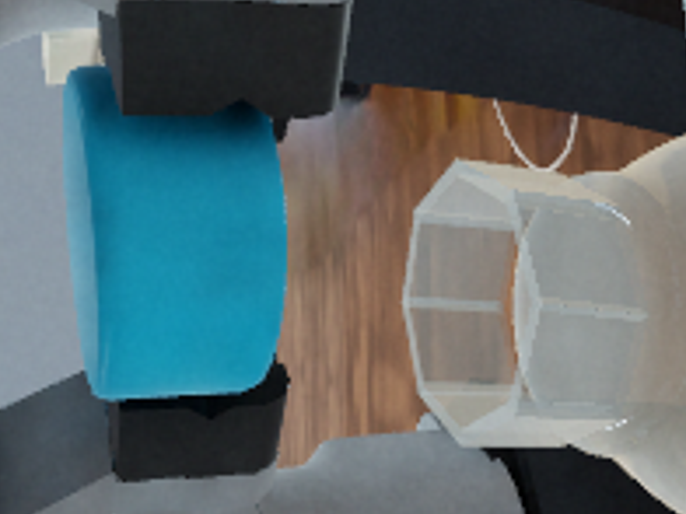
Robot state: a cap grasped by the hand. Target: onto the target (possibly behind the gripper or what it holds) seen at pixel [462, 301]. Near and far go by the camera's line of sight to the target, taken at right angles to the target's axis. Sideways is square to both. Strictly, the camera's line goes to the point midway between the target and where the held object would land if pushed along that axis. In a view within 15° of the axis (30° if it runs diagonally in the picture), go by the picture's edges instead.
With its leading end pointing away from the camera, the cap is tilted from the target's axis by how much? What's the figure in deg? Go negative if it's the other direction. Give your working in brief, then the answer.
If it were straight, the cap would be seen about 75° from end-on
It's seen about 76° from end-on
Its rear end leans 76 - 75 = 1° farther from the camera, so its leading end points closer to the camera
So: -1

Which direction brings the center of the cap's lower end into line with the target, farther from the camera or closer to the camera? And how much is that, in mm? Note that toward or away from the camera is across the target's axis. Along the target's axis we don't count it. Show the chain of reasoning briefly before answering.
Leading end at (241, 227), target at (462, 301)
Gap along the axis ≈ 17.4 mm
Pushed straight on, it lands at (414, 233)
Its miss has a component of 48.0 px farther from the camera
Scale that way ≈ 4.83 px/mm
Offset = 48.0 / 4.83 = 9.9 mm
So: 9.9 mm closer

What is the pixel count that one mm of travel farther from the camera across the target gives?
5.4
